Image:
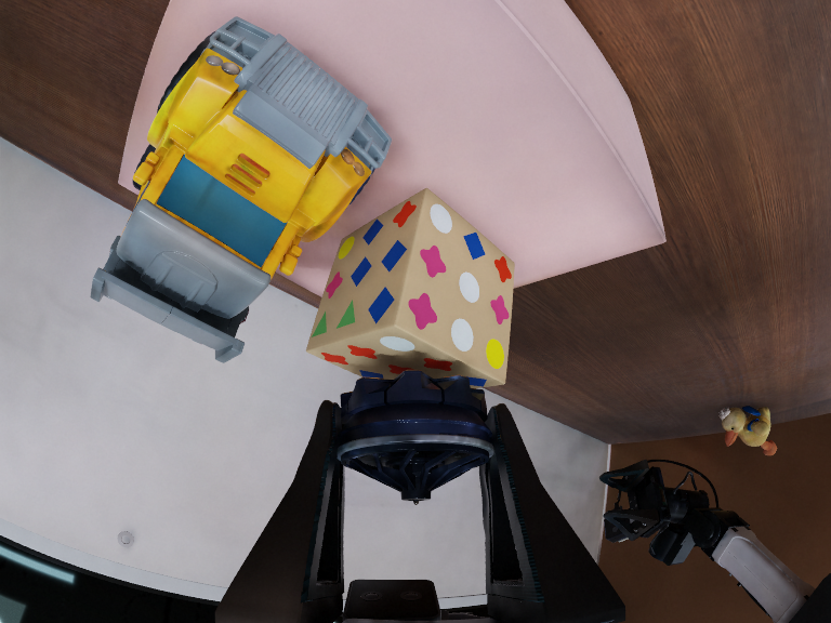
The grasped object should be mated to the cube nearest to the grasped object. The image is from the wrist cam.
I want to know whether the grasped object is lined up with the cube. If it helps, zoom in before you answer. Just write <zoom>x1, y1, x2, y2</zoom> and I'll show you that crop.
<zoom>280, 163, 740, 623</zoom>
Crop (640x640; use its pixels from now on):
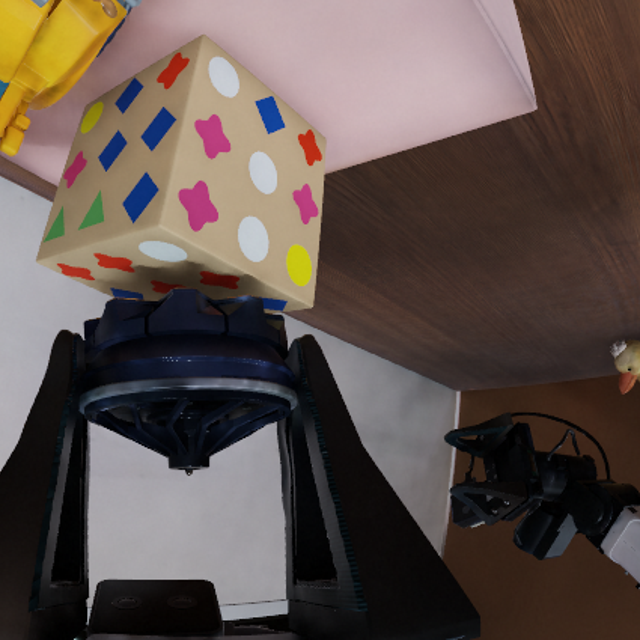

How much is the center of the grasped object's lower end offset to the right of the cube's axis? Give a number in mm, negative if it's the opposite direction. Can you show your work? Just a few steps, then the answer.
Leading end at [183, 321], cube at [169, 289]
Gap along the axis ≈ 10.0 mm
Pushed straight on, it lands at [191, 284]
Its miss has a component of 20.2 px right
Scale that way ≈ 3.83 px/mm
Offset = 20.2 / 3.83 = 5.3 mm
Answer: 5.3

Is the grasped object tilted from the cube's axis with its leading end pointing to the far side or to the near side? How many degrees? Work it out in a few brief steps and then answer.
If it were straight, the grasped object would be seen about 76° from end-on
It's seen about 70° from end-on
Its rear end leans 76 - 70 = 6° to the near side, so its leading end points to the far side
Answer: 6° to the far side

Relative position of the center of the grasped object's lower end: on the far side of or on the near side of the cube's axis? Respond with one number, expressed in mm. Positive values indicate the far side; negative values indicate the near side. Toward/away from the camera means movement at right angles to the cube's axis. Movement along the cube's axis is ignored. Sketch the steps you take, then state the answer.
Leading end at [183, 321], cube at [169, 289]
Gap along the axis ≈ 10.0 mm
Pushed straight on, it lands at [191, 284]
Its miss has a component of 9.2 px to the near side
Scale that way ≈ 1.17 px/mm
Offset = 9.2 / 1.17 = 7.9 mm
Answer: -7.9

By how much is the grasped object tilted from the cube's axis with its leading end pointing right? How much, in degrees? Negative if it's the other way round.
-11

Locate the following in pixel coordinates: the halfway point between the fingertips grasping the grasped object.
[187, 342]

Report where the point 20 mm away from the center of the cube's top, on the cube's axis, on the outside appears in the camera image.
[154, 361]

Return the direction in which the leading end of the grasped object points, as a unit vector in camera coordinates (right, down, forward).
[-0.02, -0.85, 0.52]

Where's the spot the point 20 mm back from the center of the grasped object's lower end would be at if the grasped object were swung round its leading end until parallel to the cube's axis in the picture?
[168, 399]
